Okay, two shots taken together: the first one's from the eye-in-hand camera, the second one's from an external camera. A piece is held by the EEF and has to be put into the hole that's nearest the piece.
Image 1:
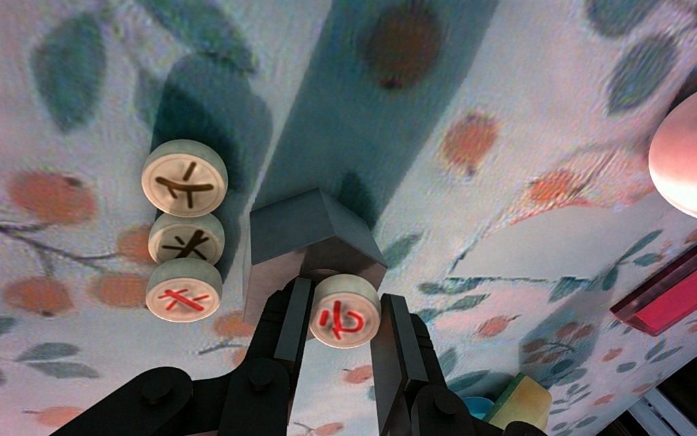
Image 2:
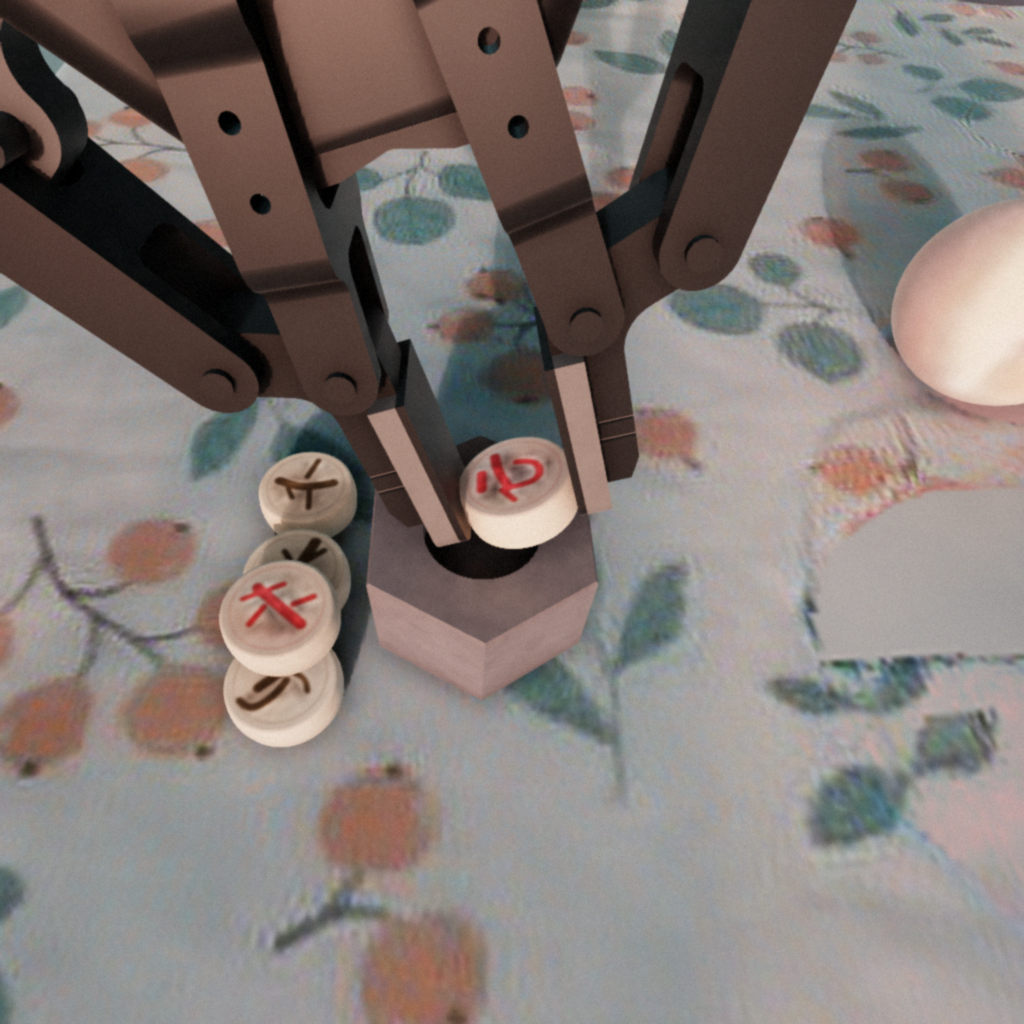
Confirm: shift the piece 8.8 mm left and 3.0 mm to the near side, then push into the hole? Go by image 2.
Not yet. Tilt the piece's tail end 18° right and 7° to the near side, pivoting on its leading end. Then make that move, and guide it straight in.
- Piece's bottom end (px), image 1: (344,302)
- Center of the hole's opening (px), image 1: (316,295)
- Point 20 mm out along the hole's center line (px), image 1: (327,343)
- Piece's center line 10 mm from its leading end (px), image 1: (344,321)
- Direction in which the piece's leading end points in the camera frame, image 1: [0.00, -0.40, 0.92]
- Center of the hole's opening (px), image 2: (482,527)
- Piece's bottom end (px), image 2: (524,507)
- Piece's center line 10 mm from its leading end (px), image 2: (513,474)
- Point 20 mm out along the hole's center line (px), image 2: (485,470)
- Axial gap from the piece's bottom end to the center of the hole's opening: 5.0 mm
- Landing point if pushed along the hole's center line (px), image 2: (522,520)
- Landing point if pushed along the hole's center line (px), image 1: (341,291)
